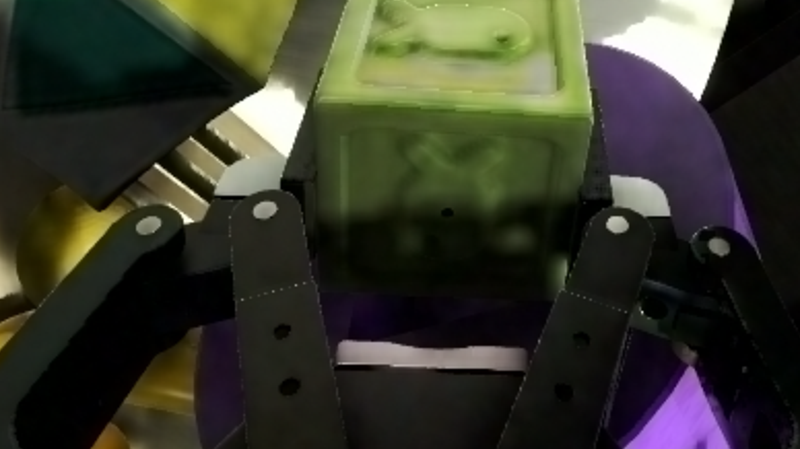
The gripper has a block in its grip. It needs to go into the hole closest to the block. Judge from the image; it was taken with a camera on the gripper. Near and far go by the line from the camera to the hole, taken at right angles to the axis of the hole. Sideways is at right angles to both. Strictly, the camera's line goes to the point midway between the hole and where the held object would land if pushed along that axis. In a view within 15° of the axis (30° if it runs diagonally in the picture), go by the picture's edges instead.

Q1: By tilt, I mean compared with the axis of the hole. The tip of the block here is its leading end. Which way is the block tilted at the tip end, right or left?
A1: Left
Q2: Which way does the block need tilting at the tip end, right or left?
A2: Right
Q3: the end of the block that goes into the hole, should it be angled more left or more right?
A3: right
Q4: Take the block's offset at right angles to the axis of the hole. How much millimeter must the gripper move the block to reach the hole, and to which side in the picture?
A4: 0.9 mm to the left
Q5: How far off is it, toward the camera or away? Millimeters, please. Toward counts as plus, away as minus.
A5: +7.9 mm
